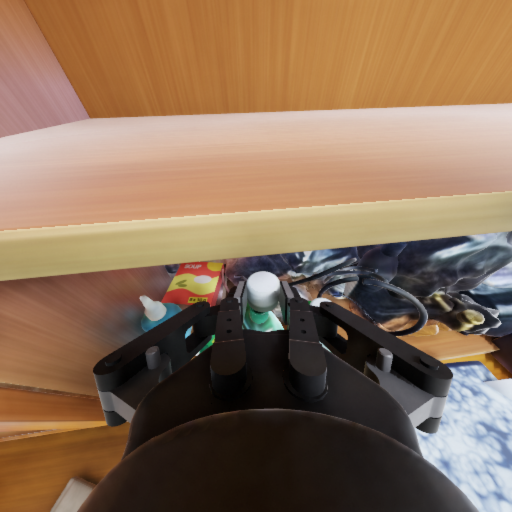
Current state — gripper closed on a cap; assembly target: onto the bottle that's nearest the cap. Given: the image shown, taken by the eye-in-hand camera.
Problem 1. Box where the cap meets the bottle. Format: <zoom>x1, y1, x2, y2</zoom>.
<zoom>210, 230, 310, 330</zoom>
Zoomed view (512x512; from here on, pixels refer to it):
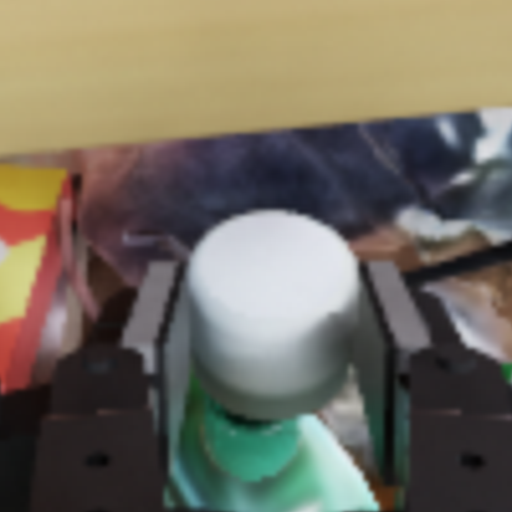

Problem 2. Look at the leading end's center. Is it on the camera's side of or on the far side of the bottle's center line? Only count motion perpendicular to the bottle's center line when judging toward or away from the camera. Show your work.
Leading end at (271, 350), bottle at (251, 389)
Gap along the axis ≈ 29.2 mm
Pushed straight on, it lands at (269, 420)
Its miss has a component of 30.5 px towards the camera
Scale that way ≈ 4.26 px/mm
Offset = 30.5 / 4.26 = 7.2 mm
So: Camera's side

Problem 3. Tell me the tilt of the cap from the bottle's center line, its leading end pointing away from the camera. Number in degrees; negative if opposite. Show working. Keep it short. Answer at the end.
If it were straight, the cap would be seen about 30° from end-on
It's seen about 38° from end-on
Its tail end leans 38 - 30 = 8° away from the camera, so its leading end points towards the camera
So: -8

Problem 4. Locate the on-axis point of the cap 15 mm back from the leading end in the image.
(271, 297)

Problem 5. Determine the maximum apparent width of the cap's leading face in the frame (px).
161

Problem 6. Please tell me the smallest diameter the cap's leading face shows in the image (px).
130

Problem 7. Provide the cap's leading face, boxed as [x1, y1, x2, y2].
[190, 290, 351, 421]

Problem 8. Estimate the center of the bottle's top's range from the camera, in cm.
19.8 cm
